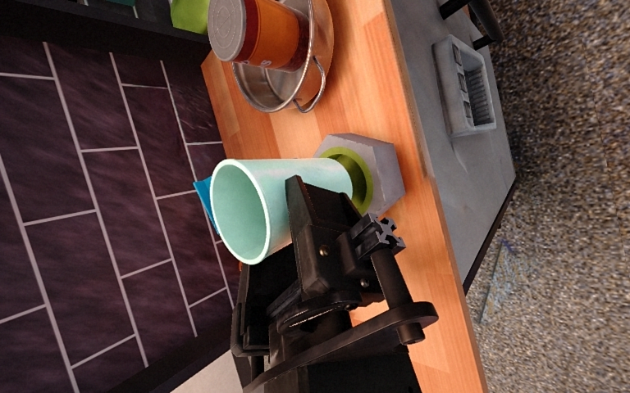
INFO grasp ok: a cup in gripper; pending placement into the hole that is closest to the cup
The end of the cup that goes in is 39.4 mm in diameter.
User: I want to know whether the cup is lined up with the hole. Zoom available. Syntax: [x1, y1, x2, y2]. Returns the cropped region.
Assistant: [210, 70, 420, 280]
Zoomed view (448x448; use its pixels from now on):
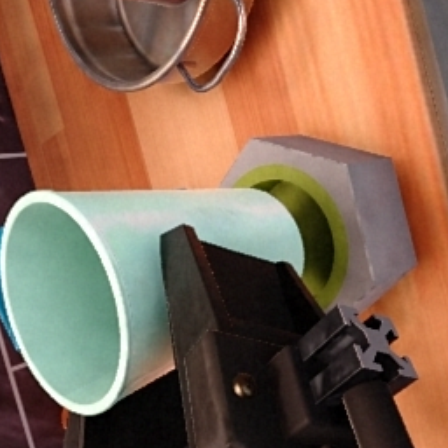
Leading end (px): (254, 250)
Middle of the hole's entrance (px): (276, 245)
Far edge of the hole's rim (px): (231, 258)
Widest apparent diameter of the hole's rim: 130 px
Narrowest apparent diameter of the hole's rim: 102 px
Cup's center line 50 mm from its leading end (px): (118, 288)
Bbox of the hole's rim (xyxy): [228, 179, 334, 307]
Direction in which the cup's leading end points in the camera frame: [0.67, -0.20, 0.72]
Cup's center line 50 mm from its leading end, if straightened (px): (116, 291)
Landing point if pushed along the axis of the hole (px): (282, 241)
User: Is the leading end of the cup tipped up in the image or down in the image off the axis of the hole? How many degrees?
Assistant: Down, 0.6°
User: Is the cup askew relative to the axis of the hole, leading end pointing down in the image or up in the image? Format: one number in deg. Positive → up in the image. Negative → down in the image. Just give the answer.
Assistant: -0.6
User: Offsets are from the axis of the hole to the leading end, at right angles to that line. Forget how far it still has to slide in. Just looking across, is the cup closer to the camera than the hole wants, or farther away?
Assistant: closer
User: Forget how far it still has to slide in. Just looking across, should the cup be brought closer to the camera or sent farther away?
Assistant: farther away
